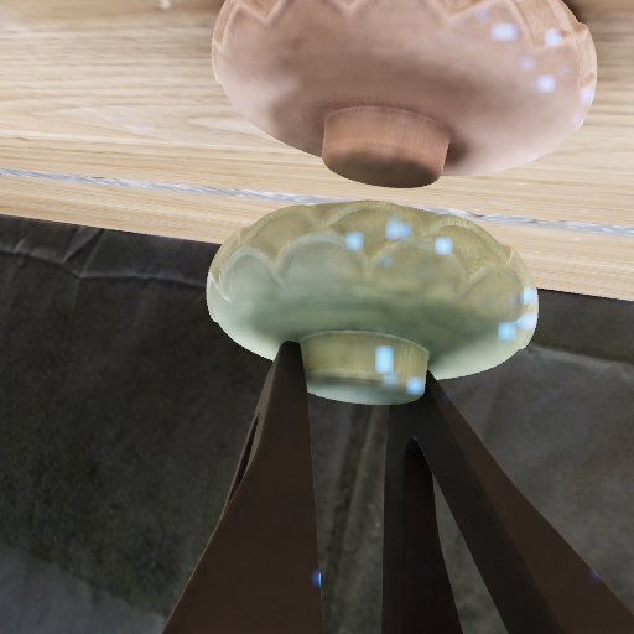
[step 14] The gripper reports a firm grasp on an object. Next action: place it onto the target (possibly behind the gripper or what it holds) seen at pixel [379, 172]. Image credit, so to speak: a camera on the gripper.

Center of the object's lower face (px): x=369, y=274
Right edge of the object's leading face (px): x=515, y=288
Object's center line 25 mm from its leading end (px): x=359, y=386
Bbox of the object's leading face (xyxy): [229, 193, 522, 323]
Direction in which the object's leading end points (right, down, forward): [0.11, -0.93, 0.34]

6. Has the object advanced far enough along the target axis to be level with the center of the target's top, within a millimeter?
No
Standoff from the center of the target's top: 21.5 mm

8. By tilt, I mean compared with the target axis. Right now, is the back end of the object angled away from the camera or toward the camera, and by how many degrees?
Toward the camera, 20 degrees

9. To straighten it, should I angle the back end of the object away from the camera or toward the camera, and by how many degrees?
Away from the camera, 20 degrees

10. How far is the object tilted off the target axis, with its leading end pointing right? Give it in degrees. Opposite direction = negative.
-4

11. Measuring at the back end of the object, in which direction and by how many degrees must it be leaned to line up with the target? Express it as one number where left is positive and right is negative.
+4°

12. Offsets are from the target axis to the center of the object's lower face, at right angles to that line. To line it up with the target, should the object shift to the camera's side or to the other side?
the camera's side

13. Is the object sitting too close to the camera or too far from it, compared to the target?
Too far
